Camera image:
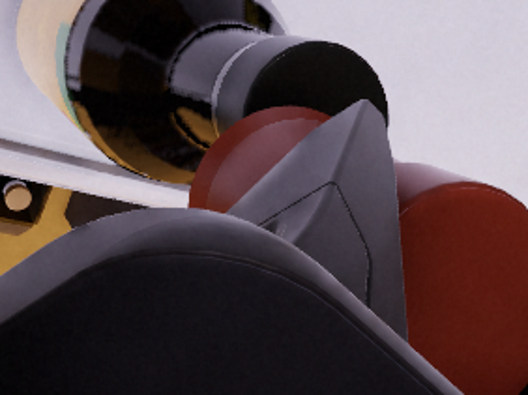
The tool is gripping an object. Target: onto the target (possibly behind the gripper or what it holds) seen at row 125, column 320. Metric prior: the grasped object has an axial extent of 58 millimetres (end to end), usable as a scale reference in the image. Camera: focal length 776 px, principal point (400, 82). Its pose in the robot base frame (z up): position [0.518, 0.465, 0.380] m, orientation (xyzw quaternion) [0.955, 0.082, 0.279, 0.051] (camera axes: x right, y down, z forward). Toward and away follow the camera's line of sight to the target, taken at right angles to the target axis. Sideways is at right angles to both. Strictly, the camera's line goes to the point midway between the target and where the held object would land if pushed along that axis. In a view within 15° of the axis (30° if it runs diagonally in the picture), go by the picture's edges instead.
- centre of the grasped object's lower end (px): (288, 208)
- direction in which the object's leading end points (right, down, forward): [-0.50, -0.10, 0.86]
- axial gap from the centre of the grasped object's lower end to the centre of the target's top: 8.2 mm
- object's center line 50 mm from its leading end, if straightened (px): (440, 313)
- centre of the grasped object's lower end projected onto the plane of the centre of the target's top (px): (271, 196)
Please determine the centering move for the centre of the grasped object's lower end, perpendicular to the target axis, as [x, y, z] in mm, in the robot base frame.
[7.7, 15.1, 0.0]
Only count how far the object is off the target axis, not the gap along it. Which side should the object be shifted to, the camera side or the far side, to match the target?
The far side, 1.6 mm.
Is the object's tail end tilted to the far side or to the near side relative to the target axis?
near side
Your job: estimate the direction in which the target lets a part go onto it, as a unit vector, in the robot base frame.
[0.00, 0.00, -1.00]
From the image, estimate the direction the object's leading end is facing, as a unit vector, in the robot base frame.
[0.04, -0.04, -1.00]
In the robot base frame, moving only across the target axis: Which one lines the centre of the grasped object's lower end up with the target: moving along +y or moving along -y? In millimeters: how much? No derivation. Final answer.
+y, 15.1 mm
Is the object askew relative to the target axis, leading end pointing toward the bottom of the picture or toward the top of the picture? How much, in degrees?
down, 1°
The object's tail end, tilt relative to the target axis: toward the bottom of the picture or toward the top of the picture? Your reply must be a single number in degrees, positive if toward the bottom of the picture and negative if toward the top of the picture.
-1
